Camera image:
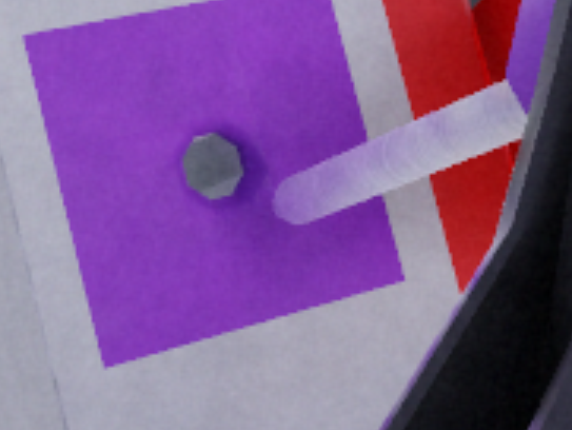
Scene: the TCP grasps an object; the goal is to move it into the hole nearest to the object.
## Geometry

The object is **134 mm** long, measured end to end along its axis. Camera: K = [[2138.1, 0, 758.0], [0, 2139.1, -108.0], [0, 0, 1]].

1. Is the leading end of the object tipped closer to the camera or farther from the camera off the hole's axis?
farther
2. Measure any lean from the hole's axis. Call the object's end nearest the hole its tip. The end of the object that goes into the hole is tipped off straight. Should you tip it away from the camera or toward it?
toward
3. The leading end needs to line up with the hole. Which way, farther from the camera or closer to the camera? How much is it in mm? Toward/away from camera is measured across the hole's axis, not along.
3.5 mm closer
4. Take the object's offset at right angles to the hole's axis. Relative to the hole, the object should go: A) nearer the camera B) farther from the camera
A
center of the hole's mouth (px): (220, 162)
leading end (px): (284, 206)
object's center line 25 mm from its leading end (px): (378, 166)
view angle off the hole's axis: 24°
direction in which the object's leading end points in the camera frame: [-0.53, 0.27, 0.80]
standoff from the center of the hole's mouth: 2.5 mm
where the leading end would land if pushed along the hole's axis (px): (274, 209)
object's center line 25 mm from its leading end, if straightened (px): (393, 164)
